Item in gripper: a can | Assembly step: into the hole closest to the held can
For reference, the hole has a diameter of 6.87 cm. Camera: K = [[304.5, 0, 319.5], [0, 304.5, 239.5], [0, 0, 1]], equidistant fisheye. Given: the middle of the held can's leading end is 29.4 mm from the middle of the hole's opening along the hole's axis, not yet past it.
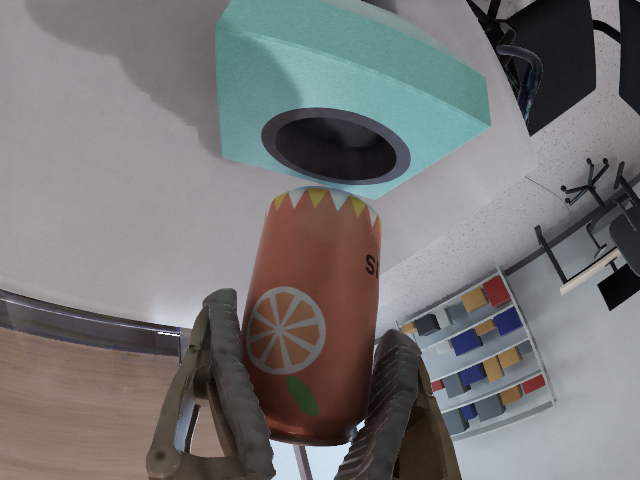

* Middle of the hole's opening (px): [334, 153]
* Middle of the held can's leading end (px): [324, 212]
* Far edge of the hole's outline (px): [330, 177]
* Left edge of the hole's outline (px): [274, 142]
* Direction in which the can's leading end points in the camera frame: [0.13, -0.90, 0.41]
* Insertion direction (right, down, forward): [0.19, -0.96, 0.20]
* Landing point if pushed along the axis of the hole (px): [333, 167]
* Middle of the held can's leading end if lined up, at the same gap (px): [325, 202]
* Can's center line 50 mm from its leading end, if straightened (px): [307, 297]
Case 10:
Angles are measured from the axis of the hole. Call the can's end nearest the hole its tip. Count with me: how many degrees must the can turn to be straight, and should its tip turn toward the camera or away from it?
12 degrees, toward the camera.
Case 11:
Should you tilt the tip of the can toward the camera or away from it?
toward
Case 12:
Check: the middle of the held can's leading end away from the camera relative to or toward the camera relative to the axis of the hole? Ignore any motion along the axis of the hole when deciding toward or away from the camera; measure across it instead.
Away
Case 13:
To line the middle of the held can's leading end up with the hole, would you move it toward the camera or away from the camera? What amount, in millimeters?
Toward, 18.2 mm
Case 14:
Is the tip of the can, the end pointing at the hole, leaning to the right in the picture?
No
